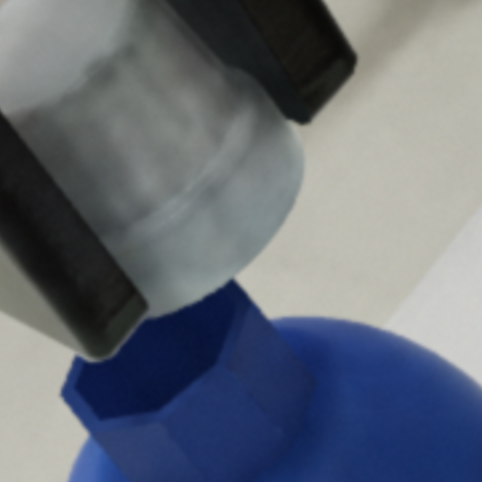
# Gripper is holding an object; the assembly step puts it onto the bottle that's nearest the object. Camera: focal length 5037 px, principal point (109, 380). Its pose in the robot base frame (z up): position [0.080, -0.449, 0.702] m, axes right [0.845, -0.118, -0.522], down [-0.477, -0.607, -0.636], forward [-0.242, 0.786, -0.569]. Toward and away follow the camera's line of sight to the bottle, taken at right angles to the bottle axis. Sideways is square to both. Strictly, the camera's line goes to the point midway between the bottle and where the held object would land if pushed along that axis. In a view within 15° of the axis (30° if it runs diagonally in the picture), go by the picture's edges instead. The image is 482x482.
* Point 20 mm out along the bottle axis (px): (34, 196)
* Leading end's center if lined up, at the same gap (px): (125, 309)

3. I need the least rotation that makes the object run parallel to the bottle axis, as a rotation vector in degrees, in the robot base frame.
[0, 0, 0]
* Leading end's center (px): (186, 218)
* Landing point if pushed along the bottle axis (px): (215, 255)

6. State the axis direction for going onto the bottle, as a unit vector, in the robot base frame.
[0.00, 0.00, -1.00]

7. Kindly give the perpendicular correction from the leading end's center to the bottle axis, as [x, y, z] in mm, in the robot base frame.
[-7.3, -7.5, 0.0]

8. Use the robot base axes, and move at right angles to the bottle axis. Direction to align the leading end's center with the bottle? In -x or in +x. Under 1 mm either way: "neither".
-x

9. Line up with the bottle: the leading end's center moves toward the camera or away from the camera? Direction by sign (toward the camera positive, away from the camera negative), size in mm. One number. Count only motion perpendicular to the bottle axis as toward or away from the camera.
5.3

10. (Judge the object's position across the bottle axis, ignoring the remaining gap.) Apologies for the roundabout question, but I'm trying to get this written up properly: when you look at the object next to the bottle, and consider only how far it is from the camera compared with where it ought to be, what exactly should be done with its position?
Move it closer to the camera
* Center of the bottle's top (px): (155, 346)

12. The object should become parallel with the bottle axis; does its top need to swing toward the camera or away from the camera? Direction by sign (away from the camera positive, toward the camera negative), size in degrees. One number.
0
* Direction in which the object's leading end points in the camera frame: [0.52, 0.64, 0.57]
